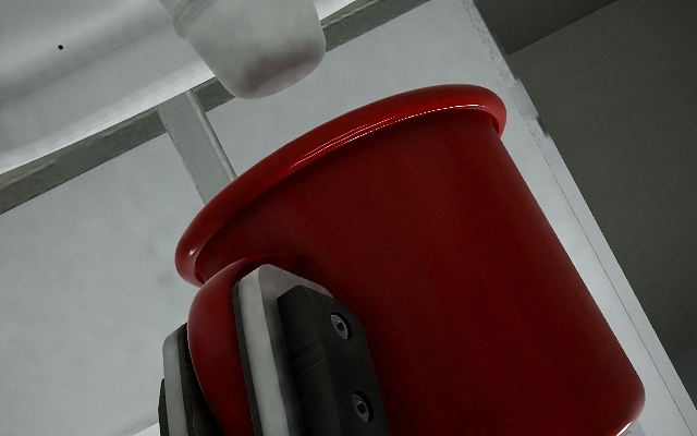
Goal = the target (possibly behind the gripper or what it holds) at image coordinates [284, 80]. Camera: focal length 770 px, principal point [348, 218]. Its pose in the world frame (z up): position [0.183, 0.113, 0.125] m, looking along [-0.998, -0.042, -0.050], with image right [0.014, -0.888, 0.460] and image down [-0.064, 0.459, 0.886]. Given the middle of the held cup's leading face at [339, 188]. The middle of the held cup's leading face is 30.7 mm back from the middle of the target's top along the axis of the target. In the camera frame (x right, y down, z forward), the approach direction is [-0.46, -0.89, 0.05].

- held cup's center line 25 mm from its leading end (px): [383, 272]
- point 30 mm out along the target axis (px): [338, 184]
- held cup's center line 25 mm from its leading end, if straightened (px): [384, 274]

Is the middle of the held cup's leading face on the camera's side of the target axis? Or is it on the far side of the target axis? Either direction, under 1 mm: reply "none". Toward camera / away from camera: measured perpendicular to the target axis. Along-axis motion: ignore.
far side

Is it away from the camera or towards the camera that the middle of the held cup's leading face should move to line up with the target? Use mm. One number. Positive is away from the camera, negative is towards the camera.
-3.5

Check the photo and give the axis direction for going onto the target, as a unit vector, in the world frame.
[0.00, 0.00, -1.00]

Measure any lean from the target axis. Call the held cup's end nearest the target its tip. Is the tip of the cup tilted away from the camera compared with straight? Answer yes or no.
yes

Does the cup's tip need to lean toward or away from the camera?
It needs to lean toward the camera.

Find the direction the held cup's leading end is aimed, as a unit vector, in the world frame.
[-0.23, -0.01, -0.97]

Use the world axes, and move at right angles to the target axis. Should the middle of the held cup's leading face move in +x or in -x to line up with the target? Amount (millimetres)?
3.5 mm +x

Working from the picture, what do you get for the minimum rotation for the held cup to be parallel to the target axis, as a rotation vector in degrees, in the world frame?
[1, -13, 0]
